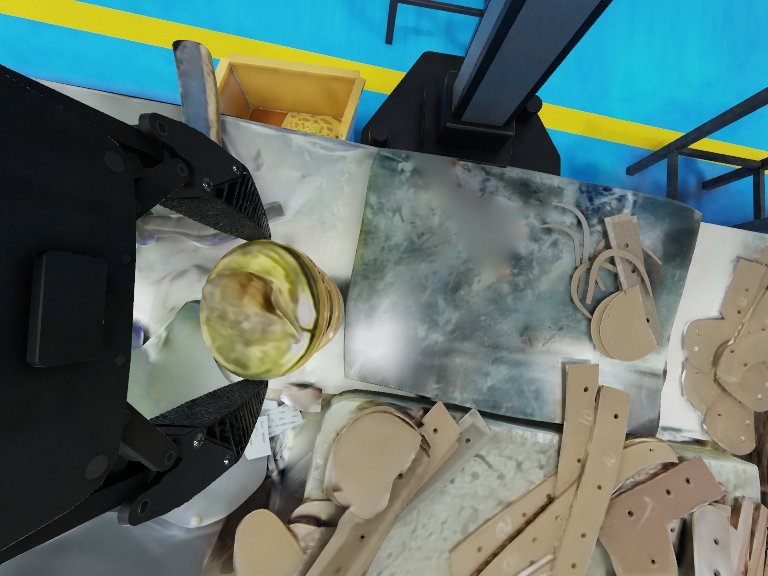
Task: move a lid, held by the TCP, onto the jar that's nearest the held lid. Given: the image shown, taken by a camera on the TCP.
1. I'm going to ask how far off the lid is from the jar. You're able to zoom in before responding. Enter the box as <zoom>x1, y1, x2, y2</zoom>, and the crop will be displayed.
<zoom>170, 200, 390, 420</zoom>
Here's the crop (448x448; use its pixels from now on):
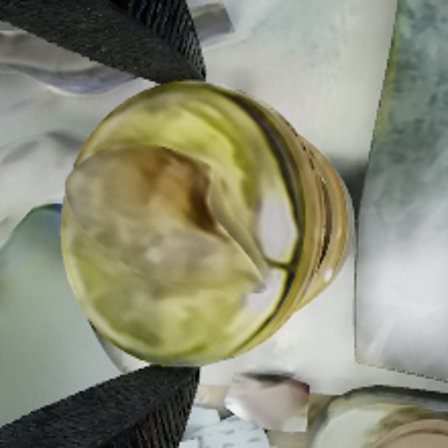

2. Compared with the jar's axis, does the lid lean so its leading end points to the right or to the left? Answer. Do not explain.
Right

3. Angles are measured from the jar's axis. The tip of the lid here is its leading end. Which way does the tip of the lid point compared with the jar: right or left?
Right

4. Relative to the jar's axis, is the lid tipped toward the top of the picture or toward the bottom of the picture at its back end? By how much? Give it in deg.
1° down

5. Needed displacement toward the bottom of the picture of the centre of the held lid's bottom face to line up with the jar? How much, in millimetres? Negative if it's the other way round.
-1

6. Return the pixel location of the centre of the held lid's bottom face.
x=198, y=221

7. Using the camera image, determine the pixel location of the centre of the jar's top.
x=232, y=221

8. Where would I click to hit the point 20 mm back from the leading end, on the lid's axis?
x=151, y=221

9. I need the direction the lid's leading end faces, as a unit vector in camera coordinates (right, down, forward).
[0.25, 0.07, 0.96]

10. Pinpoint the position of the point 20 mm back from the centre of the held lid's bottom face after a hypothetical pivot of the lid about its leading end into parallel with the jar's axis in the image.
x=176, y=220

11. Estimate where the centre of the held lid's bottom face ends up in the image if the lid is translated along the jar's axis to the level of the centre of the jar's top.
x=232, y=223
